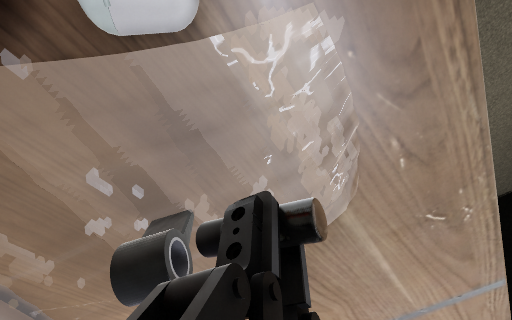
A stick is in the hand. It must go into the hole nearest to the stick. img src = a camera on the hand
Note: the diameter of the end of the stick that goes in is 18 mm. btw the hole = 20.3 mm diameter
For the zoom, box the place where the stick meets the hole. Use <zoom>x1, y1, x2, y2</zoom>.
<zoom>80, 60, 340, 320</zoom>
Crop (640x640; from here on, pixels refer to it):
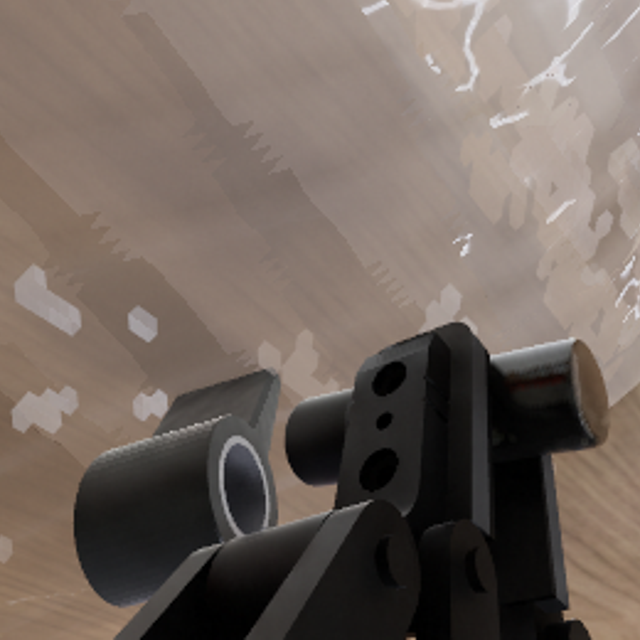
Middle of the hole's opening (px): (245, 489)
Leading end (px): (312, 442)
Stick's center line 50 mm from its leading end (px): (528, 402)
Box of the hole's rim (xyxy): [223, 443, 266, 537]
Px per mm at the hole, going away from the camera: 2.0
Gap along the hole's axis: 20.2 mm
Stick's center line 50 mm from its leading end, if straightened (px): (541, 374)
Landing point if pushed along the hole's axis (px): (223, 468)
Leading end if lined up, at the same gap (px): (330, 464)
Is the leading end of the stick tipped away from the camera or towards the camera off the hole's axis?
Away
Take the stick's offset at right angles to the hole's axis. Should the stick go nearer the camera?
No
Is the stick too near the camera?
Yes
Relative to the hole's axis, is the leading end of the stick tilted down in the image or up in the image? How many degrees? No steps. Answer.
Up, 5 deg
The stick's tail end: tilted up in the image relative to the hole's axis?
No
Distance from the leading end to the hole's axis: 10.2 mm
